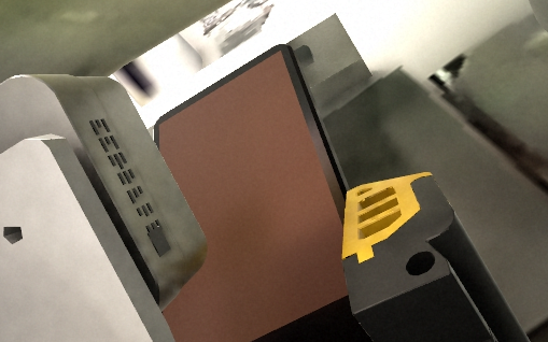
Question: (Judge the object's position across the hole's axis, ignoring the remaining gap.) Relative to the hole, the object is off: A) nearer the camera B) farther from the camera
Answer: A
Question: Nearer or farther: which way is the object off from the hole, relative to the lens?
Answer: Nearer
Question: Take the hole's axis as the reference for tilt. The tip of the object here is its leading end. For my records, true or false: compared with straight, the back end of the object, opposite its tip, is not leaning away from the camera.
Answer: False
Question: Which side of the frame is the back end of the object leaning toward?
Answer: Right
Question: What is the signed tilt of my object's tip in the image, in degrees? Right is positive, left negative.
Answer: -6°
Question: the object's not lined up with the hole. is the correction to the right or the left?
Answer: to the right
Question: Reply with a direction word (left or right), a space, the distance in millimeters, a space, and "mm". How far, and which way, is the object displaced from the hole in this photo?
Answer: left 10 mm
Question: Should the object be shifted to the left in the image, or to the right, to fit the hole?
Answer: It should be shifted to the right.
